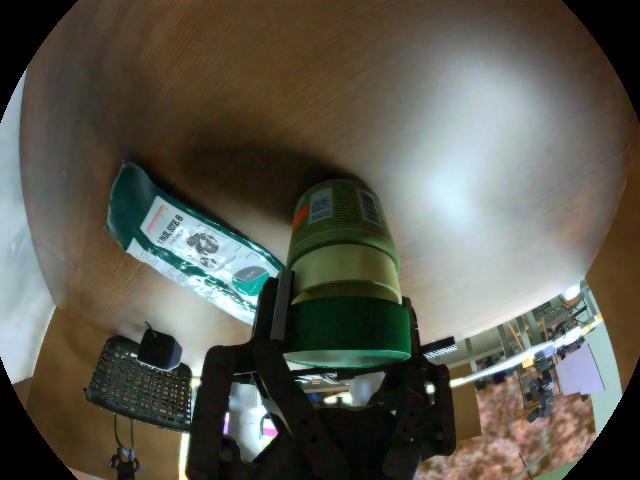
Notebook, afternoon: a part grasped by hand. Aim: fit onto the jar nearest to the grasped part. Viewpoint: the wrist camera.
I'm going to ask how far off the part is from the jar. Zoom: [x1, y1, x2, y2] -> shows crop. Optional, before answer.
[240, 180, 470, 410]
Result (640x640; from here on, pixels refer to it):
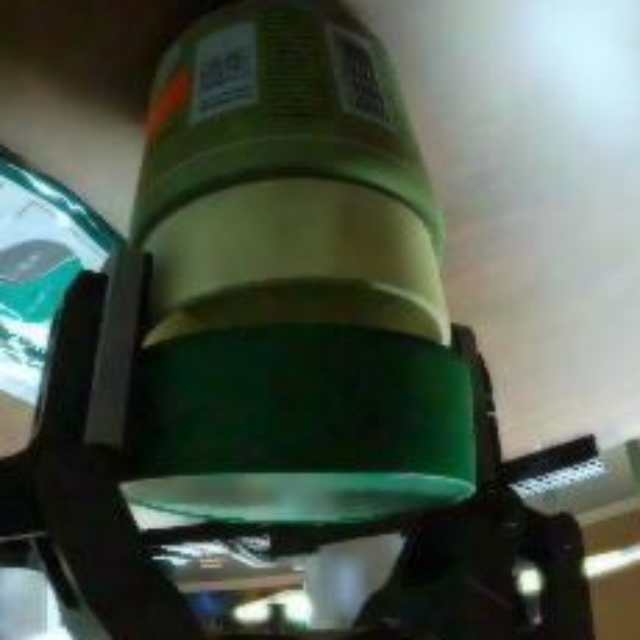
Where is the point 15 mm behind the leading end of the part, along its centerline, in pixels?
(292, 466)
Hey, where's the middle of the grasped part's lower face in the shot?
(293, 392)
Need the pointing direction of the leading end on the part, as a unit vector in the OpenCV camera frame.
[0.05, -0.79, 0.61]
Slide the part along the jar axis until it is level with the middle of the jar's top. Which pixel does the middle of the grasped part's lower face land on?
(292, 371)
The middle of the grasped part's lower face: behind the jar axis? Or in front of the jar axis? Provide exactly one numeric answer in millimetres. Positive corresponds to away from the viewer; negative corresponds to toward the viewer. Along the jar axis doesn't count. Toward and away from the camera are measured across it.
+4.1
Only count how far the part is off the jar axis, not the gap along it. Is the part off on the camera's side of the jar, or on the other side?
the other side
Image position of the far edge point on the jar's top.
(295, 418)
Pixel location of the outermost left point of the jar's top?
(135, 368)
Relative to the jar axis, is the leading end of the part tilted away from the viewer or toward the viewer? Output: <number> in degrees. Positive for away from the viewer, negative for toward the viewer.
-5
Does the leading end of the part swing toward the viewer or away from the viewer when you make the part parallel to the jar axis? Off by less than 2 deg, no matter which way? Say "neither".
away
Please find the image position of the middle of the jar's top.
(293, 362)
